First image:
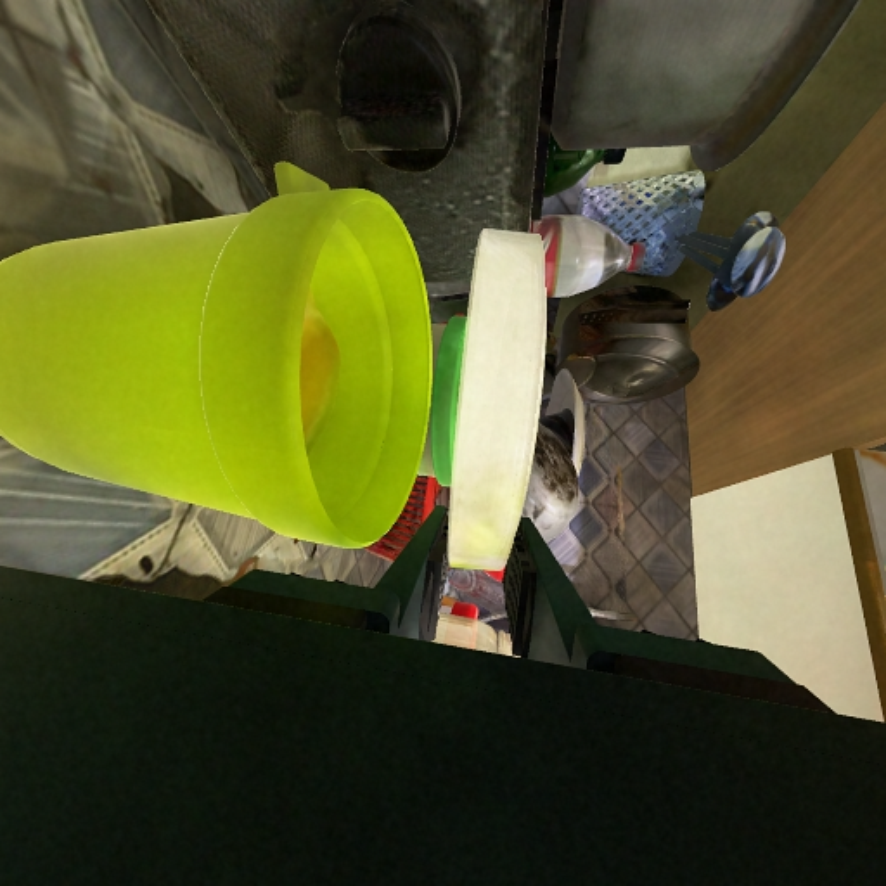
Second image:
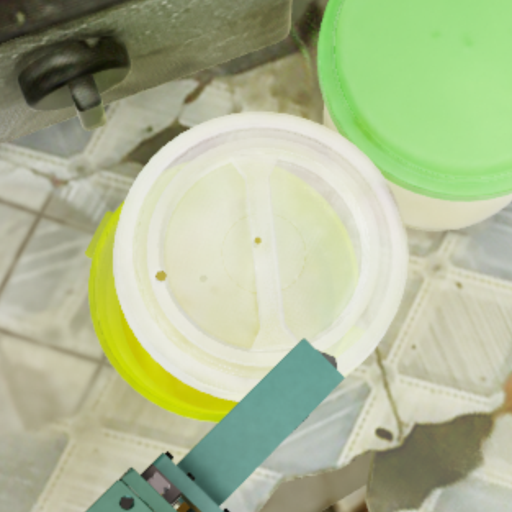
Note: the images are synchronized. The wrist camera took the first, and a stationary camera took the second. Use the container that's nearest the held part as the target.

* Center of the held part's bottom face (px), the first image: (466, 407)
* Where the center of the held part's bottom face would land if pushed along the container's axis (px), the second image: (261, 268)
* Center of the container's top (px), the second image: (225, 286)
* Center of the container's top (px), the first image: (394, 385)
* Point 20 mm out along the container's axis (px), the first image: (444, 389)
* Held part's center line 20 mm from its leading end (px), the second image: (265, 249)
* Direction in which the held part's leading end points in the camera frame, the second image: [-0.24, 0.24, 0.94]
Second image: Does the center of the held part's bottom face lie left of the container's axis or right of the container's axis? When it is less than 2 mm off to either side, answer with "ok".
Right
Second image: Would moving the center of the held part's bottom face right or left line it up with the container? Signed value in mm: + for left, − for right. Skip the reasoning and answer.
16
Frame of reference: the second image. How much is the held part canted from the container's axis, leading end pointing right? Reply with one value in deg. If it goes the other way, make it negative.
-5
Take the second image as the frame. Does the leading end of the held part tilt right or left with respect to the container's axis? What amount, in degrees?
Left, 5°
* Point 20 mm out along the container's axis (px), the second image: (224, 279)
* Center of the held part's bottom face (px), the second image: (261, 259)
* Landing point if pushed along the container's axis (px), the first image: (406, 402)
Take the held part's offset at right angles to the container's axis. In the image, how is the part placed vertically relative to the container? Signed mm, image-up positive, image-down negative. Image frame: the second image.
+8 mm
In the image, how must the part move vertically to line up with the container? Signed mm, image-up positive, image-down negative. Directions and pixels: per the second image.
-8 mm
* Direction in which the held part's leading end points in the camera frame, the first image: [-0.99, -0.10, 0.09]
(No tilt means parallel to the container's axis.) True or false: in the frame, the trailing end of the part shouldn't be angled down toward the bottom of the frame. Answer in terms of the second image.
False
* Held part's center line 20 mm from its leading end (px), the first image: (514, 411)
